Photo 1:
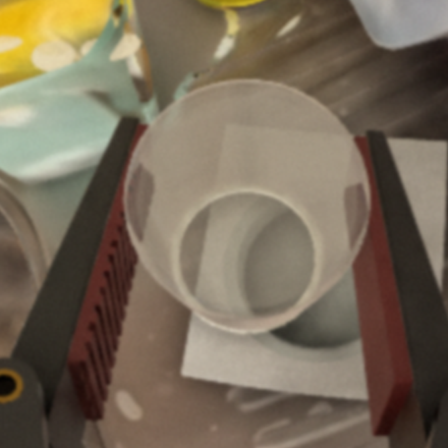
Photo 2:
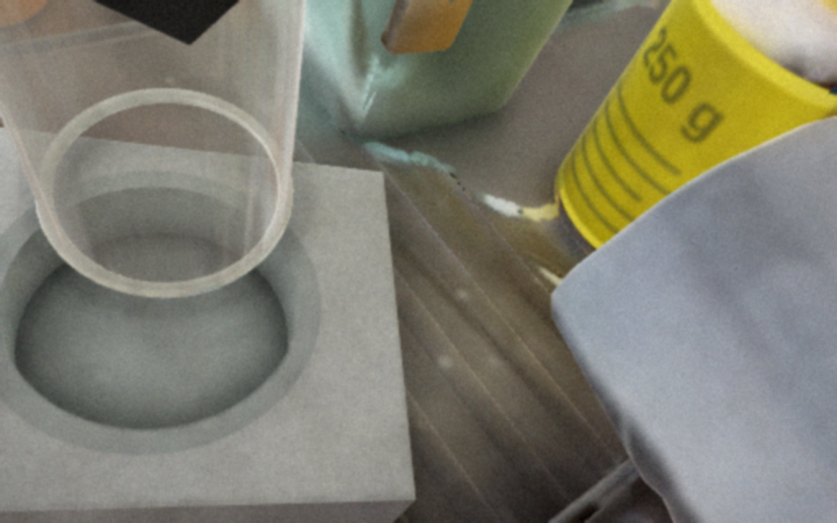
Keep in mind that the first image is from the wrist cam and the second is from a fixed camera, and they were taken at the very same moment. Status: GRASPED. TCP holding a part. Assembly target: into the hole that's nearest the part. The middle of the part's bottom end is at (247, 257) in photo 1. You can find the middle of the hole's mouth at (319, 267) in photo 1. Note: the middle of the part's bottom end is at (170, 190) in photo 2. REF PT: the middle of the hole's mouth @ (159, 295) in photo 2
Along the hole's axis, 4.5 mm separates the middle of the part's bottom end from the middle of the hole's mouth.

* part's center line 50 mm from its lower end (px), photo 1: (247, 241)
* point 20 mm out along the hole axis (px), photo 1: (318, 258)
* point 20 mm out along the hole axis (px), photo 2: (158, 246)
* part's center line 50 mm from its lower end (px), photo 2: (151, 51)
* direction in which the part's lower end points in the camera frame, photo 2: [-0.24, 0.44, 0.87]
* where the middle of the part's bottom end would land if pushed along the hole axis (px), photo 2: (170, 201)
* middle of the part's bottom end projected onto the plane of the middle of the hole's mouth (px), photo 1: (248, 259)

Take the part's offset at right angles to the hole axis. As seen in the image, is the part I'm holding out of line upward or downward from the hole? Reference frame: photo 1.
upward

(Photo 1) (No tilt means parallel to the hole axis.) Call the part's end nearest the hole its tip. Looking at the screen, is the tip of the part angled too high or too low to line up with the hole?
Too high

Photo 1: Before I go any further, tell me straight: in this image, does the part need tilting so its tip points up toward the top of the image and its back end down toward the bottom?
No

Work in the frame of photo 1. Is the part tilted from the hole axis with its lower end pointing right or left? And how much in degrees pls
left, 7 deg

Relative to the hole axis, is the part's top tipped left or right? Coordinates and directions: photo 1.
right
